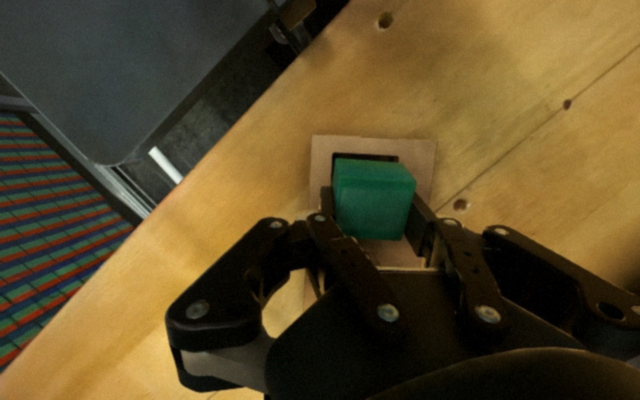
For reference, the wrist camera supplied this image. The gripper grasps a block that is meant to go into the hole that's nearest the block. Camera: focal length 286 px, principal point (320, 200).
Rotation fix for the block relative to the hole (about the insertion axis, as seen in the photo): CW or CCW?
CCW
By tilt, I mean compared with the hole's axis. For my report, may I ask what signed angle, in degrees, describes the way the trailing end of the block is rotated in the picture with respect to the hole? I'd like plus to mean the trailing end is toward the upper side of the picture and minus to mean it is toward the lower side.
-16°
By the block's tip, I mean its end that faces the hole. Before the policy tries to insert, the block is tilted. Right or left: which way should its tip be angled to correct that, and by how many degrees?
Right, 5 degrees
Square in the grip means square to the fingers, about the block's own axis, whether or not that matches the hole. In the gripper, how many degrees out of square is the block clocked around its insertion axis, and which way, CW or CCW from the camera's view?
2° CW
